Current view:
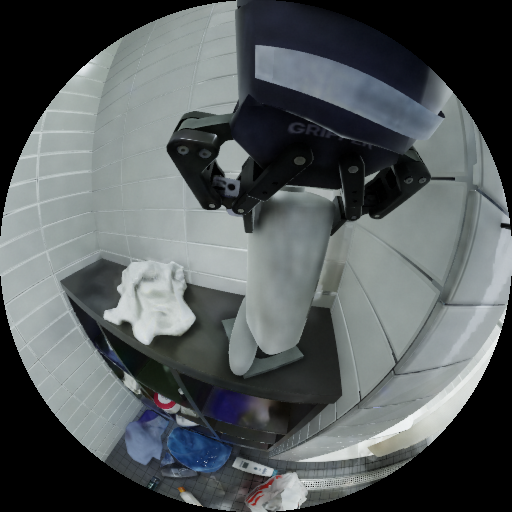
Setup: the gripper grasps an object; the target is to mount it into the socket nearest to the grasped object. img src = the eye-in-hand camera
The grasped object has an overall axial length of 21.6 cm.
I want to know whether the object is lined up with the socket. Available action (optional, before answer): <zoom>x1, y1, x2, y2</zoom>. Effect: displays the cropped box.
<zoom>90, 140, 400, 450</zoom>
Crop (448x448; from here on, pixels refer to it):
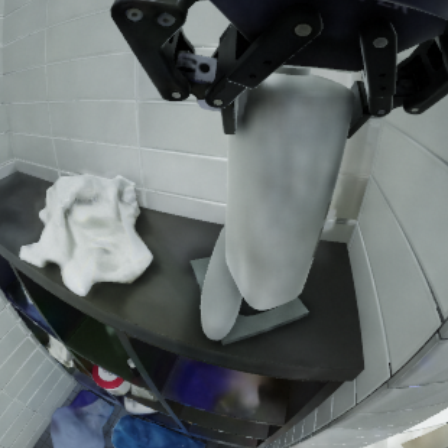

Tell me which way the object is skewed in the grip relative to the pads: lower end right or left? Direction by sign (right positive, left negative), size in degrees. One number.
-1

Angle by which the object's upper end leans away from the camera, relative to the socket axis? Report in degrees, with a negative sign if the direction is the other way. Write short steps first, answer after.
Lower end at [262, 275]
50 mm back along its center line: [267, 240]
If it were straight, that would be at [268, 236]
The difference has a component of 3.6 px closer to the camera
At about 0.69 px/mm, that's 3.6 / 0.69 = 5.2 mm
Its upper end leans asin(5.2 / 50) = 6° that way, so its lower end points farther from the camera
=> -6

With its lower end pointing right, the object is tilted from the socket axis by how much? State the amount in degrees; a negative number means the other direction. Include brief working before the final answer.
Lower end at [262, 275]
50 mm back along its center line: [267, 240]
If it were straight, that would be at [268, 236]
The difference has a component of 0.3 px left
At about 1.16 px/mm, that's 0.3 / 1.16 = 0.3 mm
Its upper end leans asin(0.3 / 50) = 0° that way
=> 0

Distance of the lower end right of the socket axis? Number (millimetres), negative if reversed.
12.9
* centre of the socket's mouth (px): [248, 284]
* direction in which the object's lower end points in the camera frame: [-0.04, 0.88, 0.47]
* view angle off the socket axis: 42 deg
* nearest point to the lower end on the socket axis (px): [251, 262]
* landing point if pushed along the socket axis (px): [258, 298]
